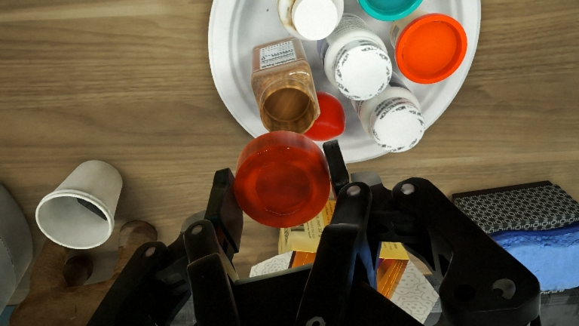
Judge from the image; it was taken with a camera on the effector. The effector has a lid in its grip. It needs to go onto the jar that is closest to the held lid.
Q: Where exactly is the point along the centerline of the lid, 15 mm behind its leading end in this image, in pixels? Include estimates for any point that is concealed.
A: (282, 189)

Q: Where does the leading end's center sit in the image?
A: (282, 172)

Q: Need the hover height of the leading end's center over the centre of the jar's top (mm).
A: 76.7 mm

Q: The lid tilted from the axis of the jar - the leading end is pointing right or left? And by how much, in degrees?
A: Right, 2 degrees

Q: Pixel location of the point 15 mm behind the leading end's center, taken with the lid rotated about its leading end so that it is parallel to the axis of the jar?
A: (283, 190)

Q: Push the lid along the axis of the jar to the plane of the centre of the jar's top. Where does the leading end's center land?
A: (276, 106)

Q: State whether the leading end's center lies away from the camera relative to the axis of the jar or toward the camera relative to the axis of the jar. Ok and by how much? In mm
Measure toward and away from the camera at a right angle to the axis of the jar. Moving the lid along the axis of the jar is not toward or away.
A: Toward, 5.0 mm

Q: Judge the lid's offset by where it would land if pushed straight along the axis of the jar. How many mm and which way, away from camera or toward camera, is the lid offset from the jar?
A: 5.0 mm toward the camera.

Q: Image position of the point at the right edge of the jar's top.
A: (317, 109)

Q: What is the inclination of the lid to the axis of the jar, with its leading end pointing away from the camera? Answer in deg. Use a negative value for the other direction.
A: 3

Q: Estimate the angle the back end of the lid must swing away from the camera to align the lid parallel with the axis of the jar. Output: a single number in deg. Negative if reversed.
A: 3

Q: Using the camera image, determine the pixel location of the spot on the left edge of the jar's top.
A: (259, 116)

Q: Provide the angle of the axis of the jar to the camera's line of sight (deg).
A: 25 degrees

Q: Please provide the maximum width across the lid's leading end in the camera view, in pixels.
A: 92 px

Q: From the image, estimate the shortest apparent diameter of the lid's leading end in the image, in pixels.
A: 80 px

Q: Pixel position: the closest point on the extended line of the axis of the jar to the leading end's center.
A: (297, 179)

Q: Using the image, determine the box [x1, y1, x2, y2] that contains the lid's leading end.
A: [236, 130, 327, 210]

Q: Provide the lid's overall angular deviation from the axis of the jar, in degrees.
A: 3 degrees

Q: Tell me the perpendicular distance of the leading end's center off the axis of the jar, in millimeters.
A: 8.6 mm
